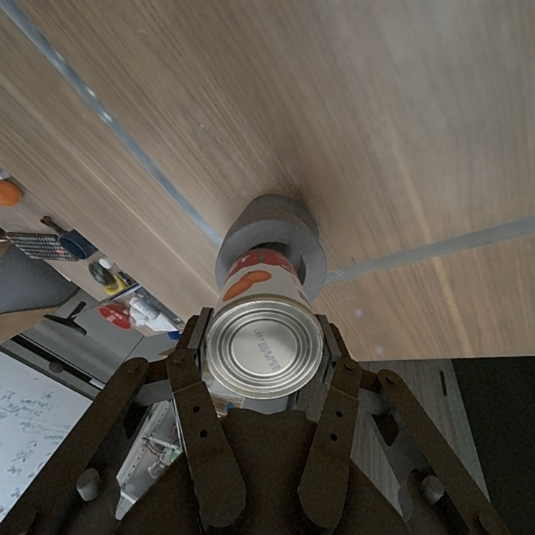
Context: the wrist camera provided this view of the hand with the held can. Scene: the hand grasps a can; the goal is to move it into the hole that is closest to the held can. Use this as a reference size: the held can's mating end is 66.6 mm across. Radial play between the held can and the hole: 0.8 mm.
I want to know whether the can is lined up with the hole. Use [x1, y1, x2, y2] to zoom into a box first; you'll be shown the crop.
[190, 170, 430, 410]
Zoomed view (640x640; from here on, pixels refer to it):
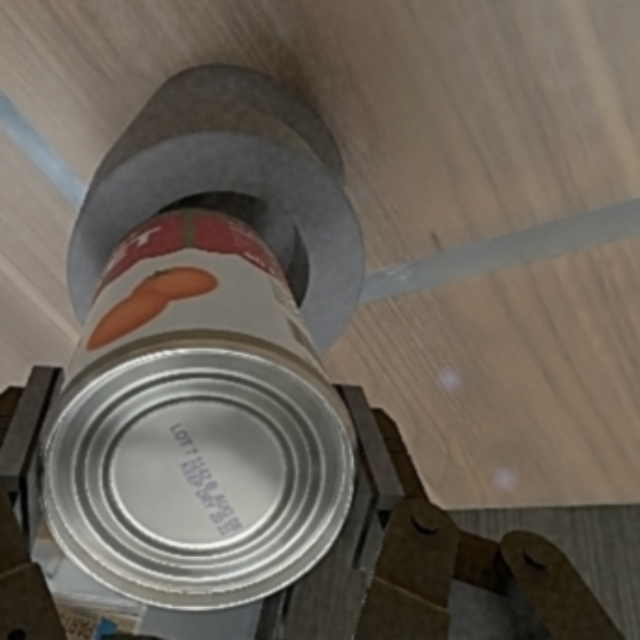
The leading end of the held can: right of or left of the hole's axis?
Left
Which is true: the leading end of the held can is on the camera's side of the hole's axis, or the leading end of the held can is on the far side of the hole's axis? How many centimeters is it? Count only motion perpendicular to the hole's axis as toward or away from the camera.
0.37 cm to the far side
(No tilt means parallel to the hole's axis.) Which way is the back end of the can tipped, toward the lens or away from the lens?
Toward the lens
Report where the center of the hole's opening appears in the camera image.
(217, 279)
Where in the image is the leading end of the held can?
(192, 297)
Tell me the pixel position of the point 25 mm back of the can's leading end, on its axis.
(193, 327)
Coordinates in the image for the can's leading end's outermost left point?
(100, 306)
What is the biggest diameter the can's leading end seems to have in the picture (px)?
184
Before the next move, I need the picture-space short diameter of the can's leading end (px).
170
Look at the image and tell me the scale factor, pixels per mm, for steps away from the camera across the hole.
2.4
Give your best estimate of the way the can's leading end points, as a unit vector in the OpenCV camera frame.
[-0.03, -0.33, 0.94]
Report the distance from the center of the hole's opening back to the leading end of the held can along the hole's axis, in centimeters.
0.50
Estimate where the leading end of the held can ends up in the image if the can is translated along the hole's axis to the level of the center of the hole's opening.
(192, 291)
